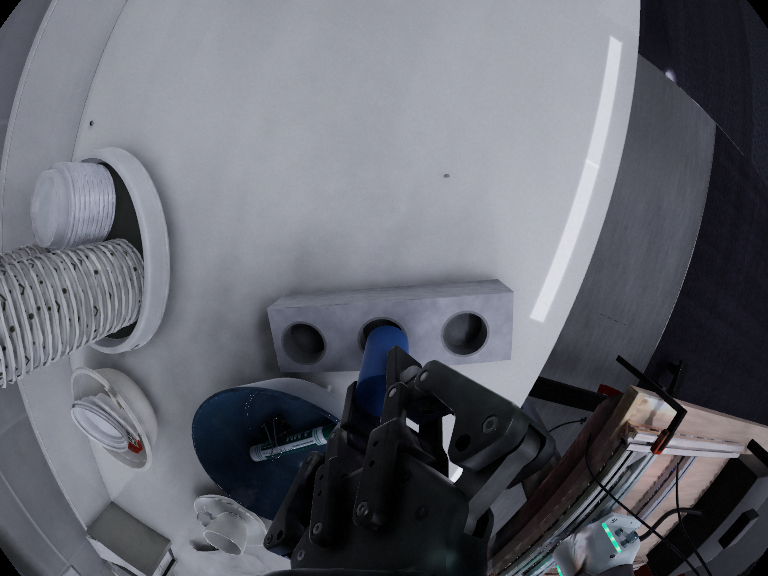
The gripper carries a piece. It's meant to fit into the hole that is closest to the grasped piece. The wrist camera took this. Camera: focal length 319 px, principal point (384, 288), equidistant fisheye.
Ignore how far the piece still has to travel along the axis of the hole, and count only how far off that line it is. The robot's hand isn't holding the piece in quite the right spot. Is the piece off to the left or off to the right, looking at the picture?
It's off to the right.
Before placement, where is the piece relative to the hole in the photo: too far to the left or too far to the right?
It's too far to the right.
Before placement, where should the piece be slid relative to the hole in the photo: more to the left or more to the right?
It should be slid more to the left.
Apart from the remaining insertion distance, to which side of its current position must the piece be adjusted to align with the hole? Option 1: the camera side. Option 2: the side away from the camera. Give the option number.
1
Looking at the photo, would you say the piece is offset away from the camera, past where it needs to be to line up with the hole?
Yes
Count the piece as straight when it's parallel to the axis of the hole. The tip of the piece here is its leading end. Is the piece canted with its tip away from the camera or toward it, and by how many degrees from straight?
Tip toward the camera, 4.8°
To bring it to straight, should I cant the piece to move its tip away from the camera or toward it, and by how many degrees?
Tip away from the camera, 4.8°
